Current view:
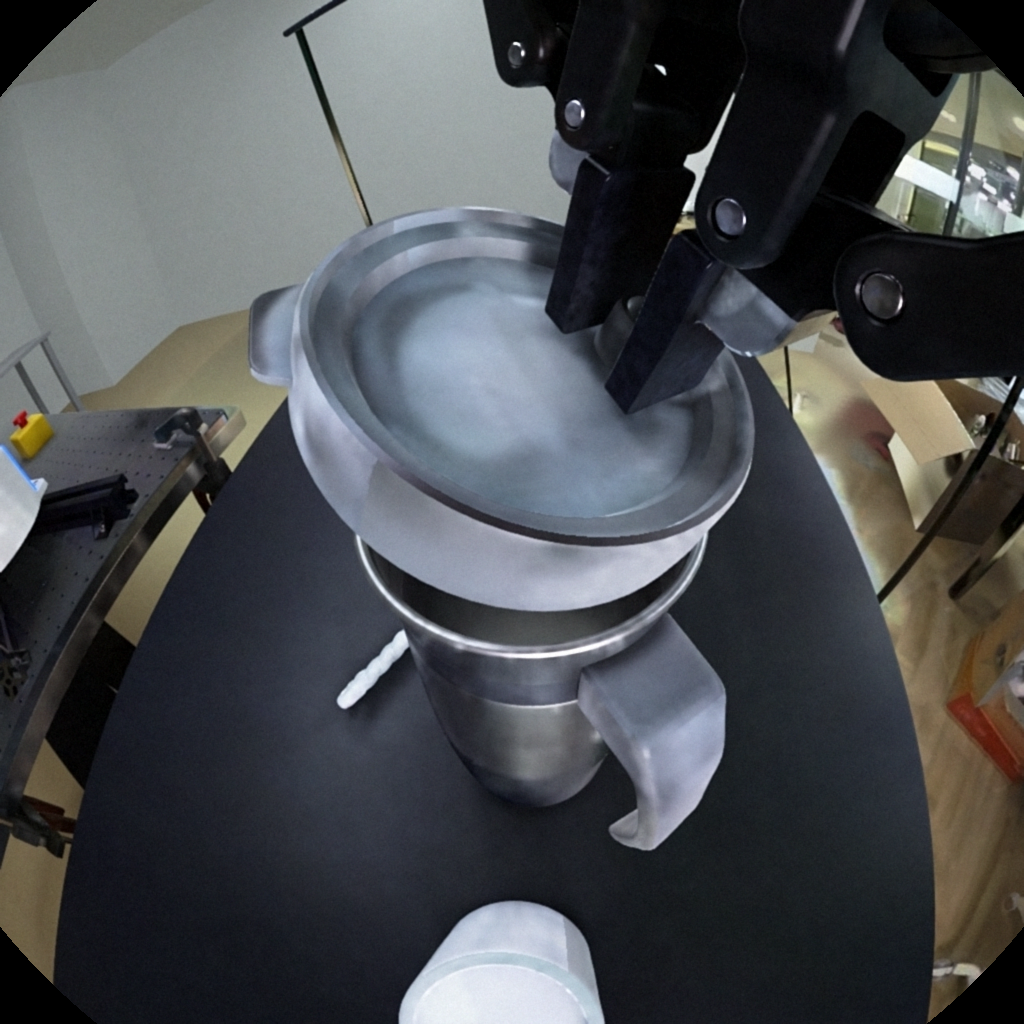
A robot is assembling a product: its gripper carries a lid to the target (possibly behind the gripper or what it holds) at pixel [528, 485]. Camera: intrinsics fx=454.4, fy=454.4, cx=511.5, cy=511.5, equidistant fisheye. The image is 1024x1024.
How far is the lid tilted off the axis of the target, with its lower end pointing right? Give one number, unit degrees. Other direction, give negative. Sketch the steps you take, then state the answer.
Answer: Lower end at (521, 390)
20 mm back along its center line: (553, 318)
If it were straight, that would be at (517, 302)
The difference has a component of 34.5 px right
At about 5.47 px/mm, that's 34.5 / 5.47 = 6.3 mm
Its top leans asin(6.3 / 20) = 18° that way, so its lower end points left
Final answer: -18

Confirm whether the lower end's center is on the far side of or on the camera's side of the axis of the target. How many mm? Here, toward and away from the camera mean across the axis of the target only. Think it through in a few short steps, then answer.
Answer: Lower end at (521, 390), target at (528, 485)
Gap along the axis ≈ 20.6 mm
Pushed straight on, it lands at (524, 462)
Its miss has a component of 22.6 px away from the camera
Scale that way ≈ 2.92 px/mm
Offset = 22.6 / 2.92 = 7.7 mm
Final answer: far side, 7.7 mm

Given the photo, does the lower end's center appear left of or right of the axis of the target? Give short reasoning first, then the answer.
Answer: Lower end at (521, 390), target at (528, 485)
Gap along the axis ≈ 20.6 mm
Pushed straight on, it lands at (524, 462)
Its miss has a component of 3.0 px left
Scale that way ≈ 4.28 px/mm
Offset = 3.0 / 4.28 = 0.7 mm
Final answer: left

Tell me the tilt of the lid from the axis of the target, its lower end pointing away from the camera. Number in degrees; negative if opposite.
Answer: 15

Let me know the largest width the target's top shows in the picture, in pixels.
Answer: 360 px

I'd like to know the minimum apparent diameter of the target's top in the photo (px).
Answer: 268 px

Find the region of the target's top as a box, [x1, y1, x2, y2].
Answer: [350, 387, 709, 655]

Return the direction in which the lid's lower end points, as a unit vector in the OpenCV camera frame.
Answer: [-0.27, 0.45, 0.85]

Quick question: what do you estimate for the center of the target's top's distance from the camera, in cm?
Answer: 10.4 cm

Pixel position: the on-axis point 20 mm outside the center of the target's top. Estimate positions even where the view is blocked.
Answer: (525, 413)
